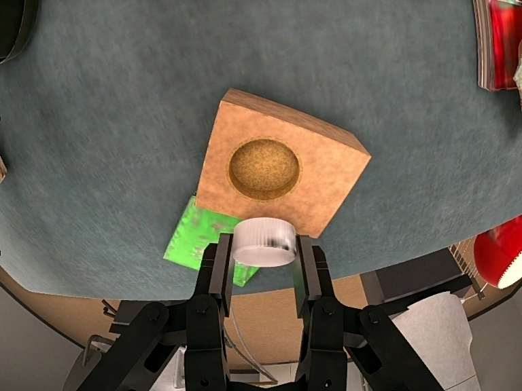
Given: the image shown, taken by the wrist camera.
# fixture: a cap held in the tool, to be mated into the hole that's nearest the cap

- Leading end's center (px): (264, 229)
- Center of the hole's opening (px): (264, 171)
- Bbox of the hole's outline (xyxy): [228, 139, 299, 200]
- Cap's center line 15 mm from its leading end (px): (264, 256)
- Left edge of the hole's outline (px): (228, 172)
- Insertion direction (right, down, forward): [0.01, -0.59, 0.81]
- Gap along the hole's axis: 19.2 mm
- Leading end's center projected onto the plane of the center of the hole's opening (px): (264, 206)
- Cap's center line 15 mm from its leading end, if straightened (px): (264, 251)
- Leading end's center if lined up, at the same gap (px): (264, 193)
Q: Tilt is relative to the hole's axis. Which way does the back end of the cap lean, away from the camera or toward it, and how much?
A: Away from the camera, 20.2 degrees.
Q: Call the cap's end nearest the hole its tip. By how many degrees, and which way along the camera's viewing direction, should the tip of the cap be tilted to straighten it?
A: 20.2° away from the camera
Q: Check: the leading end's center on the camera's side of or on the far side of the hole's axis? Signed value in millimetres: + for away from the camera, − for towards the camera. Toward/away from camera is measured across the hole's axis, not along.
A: 23.5
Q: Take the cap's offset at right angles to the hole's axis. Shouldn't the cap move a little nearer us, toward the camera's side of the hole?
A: Yes
